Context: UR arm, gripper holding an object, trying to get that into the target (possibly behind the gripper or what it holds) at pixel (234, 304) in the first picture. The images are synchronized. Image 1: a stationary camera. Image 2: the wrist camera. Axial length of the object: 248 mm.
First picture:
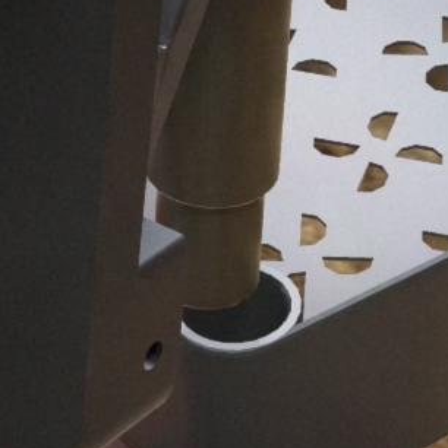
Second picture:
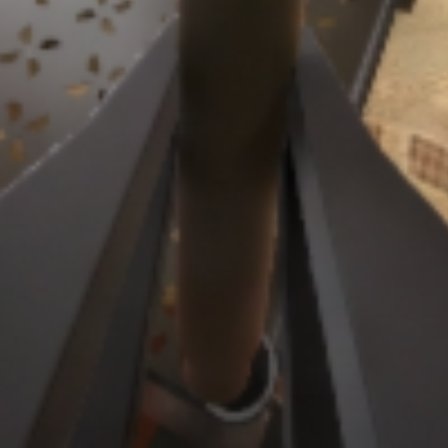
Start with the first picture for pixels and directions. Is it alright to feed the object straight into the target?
Not yet. Tilt the object's top 4° left and 4° closer to the camera, pivoting on its leading end. Shift the object 4 mm right and 1 mm closer to the camera. Then push it straight in.
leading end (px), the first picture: (206,279)
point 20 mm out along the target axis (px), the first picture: (230,185)
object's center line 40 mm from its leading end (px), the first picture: (220,11)
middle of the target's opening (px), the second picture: (235,366)
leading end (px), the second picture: (217,365)
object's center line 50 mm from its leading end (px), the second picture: (225,228)
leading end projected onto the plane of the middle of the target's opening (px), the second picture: (216,371)
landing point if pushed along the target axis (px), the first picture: (206,298)
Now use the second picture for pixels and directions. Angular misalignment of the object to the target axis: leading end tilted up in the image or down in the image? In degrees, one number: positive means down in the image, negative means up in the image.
6
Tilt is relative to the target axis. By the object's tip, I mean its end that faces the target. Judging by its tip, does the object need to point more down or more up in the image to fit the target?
up
